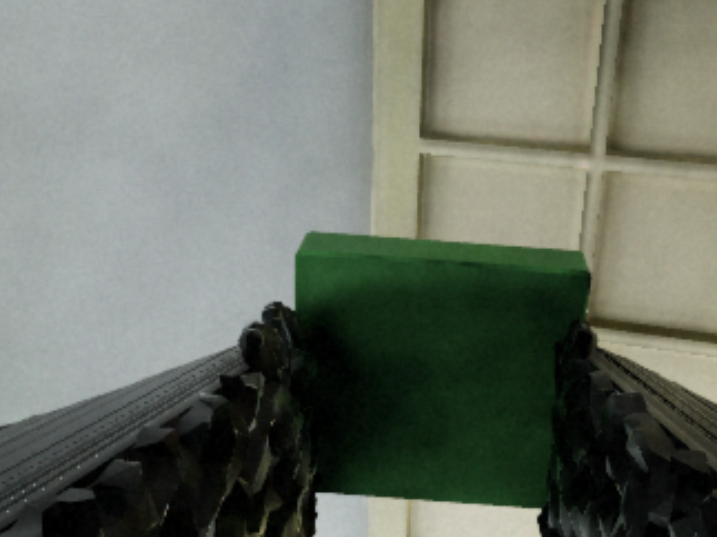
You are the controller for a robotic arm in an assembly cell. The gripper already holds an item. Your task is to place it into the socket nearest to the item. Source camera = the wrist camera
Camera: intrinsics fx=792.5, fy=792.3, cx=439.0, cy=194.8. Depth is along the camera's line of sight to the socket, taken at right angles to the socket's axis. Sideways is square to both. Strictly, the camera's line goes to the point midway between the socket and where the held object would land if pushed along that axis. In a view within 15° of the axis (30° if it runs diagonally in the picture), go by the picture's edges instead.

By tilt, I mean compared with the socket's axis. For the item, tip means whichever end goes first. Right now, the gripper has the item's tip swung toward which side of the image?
Left
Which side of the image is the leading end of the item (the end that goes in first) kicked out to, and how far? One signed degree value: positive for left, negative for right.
11°
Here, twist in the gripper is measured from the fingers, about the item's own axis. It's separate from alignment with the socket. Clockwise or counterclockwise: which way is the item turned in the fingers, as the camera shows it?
clockwise
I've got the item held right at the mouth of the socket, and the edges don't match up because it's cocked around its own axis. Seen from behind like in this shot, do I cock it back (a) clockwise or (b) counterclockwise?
b
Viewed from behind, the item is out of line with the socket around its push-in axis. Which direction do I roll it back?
Counterclockwise
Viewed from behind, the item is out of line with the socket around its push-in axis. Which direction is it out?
Clockwise
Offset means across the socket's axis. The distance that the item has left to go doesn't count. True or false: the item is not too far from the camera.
True
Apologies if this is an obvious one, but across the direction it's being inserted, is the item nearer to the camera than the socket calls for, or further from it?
nearer
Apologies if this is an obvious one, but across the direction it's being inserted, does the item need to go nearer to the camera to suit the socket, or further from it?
further
